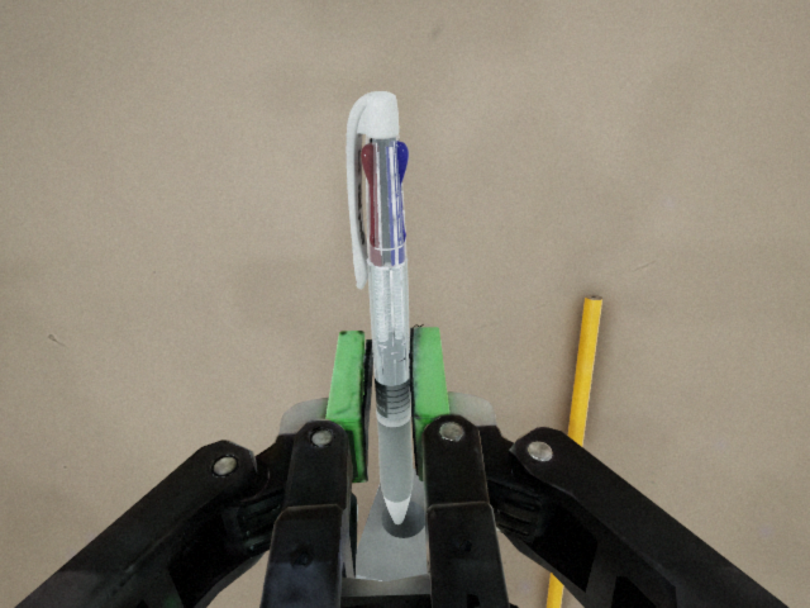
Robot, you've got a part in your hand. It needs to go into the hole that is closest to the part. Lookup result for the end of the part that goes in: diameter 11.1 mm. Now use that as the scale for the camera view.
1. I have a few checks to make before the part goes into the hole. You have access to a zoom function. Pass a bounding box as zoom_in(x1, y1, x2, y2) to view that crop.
zoom_in(310, 460, 450, 600)
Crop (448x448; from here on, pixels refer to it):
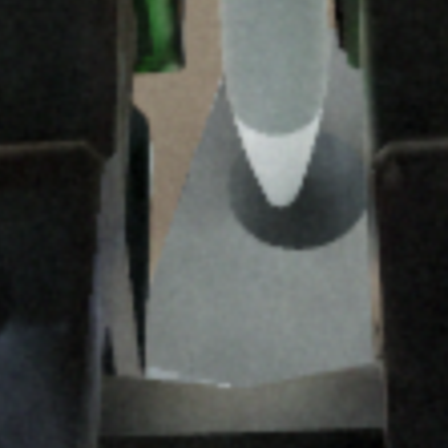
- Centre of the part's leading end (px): (281, 194)
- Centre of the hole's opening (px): (298, 186)
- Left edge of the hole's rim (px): (227, 187)
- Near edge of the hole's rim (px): (299, 250)
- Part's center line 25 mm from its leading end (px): (274, 39)
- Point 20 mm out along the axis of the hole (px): (297, 65)
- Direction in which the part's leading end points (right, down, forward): [0.02, 0.85, 0.52]
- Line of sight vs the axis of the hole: 37 degrees
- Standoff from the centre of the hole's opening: 1.0 mm
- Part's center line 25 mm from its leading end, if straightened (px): (278, 39)
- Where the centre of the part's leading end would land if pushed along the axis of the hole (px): (281, 200)
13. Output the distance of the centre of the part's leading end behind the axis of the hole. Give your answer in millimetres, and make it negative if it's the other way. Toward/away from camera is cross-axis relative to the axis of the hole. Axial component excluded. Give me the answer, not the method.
-1.7
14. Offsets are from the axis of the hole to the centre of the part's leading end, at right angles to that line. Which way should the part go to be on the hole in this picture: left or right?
right
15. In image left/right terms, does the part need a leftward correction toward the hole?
No
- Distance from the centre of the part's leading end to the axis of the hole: 2.6 mm
